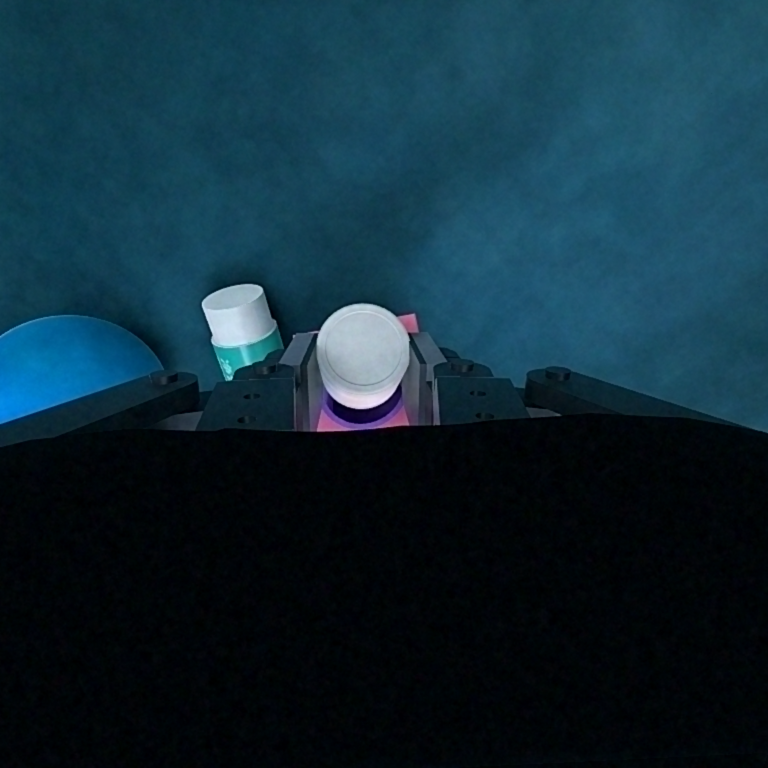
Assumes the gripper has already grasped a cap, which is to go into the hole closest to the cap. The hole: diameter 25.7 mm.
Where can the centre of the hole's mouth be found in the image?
(362, 385)
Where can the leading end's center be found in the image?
(361, 369)
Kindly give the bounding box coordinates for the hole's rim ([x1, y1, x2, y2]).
[323, 350, 403, 423]
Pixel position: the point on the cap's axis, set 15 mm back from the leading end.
(362, 357)
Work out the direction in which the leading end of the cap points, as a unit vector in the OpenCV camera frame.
[-0.07, 0.19, 0.98]
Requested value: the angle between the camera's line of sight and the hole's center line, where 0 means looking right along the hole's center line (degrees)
26.3°
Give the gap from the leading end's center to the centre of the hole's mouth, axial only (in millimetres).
4.1 mm
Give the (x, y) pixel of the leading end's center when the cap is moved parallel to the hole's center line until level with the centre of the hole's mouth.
(363, 375)
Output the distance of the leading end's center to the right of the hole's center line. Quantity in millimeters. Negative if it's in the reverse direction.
1.2
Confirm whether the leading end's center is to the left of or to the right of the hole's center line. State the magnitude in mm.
Right, 1.2 mm
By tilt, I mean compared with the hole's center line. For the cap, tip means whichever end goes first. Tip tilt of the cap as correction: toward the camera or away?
As correction, the tip should be tilted 16.7° toward the camera.
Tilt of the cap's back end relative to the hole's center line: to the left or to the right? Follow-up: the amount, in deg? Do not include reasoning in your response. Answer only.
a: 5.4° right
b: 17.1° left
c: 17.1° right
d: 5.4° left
a
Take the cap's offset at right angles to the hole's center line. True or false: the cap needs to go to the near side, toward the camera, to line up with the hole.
True
